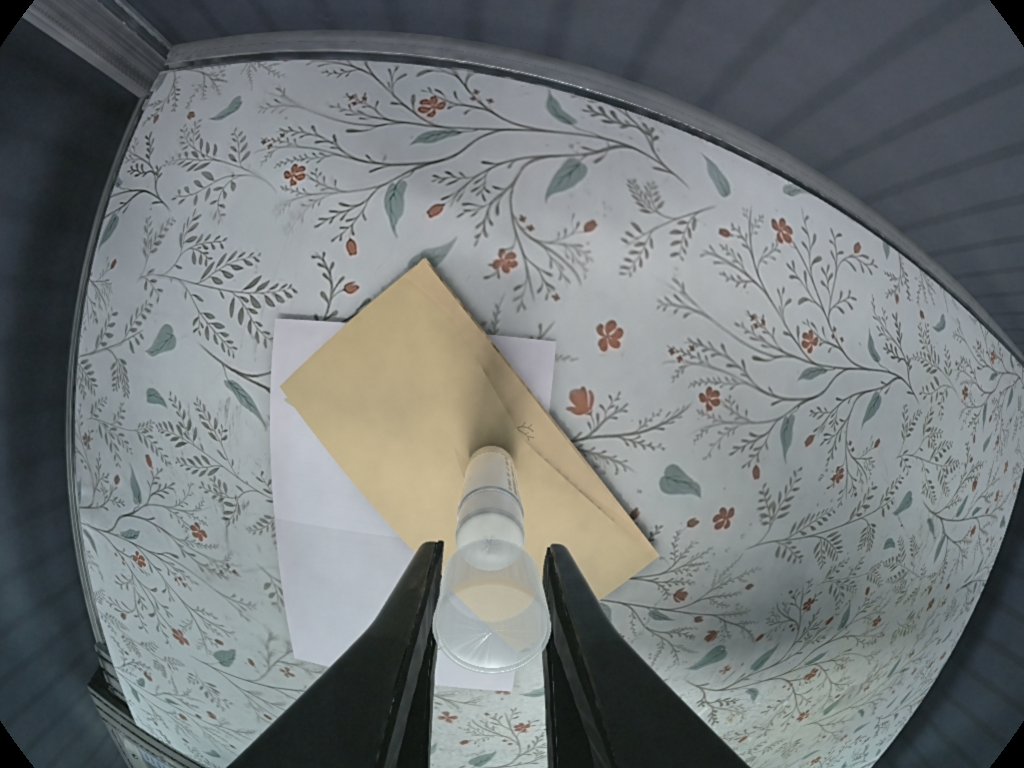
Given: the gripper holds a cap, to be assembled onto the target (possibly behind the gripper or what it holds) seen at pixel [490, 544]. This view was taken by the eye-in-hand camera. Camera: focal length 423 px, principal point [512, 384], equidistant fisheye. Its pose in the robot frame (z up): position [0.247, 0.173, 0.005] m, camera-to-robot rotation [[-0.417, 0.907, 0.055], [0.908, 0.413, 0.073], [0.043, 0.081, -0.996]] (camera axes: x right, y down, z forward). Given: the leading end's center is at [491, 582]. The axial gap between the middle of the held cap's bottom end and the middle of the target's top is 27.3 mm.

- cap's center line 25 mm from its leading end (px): [491, 631]
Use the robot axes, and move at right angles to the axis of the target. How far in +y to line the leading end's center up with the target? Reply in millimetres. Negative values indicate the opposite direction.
0
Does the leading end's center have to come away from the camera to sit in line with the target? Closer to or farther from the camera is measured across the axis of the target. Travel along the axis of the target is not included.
yes
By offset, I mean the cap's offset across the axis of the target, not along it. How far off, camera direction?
2 mm too close to the camera.
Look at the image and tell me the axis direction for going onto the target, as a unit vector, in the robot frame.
[0.00, 0.00, -1.00]
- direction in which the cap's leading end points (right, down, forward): [-0.05, 0.02, 1.00]
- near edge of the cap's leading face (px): [491, 537]
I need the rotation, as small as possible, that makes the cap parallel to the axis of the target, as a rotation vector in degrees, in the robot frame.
[-2, 5, 0]
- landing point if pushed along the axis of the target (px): [491, 539]
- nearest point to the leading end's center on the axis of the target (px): [489, 588]
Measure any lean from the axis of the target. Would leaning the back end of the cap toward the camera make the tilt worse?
Yes
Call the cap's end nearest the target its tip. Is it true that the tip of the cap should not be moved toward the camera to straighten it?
No
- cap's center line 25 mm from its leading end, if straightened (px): [491, 640]
